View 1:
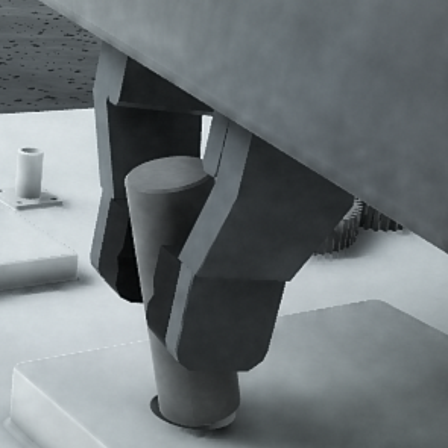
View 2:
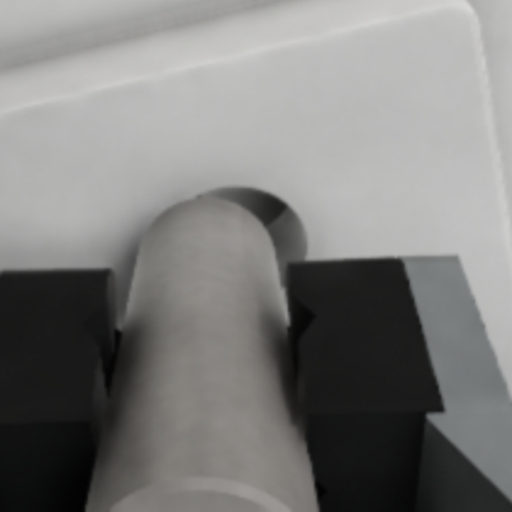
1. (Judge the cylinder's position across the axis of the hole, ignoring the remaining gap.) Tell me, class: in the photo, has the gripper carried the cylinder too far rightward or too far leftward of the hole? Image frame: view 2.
It has carried it too far leftward.
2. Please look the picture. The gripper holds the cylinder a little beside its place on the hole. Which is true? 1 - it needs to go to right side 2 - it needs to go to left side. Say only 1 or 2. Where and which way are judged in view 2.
1
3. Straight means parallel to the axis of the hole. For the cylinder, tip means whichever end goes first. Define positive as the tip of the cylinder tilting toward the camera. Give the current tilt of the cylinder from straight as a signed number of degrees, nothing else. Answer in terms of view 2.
-14.6
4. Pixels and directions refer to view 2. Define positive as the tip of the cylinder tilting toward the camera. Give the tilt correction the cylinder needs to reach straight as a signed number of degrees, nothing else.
14.6
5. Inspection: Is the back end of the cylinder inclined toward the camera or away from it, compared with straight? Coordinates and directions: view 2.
The back end is inclined 14.6° toward the camera.
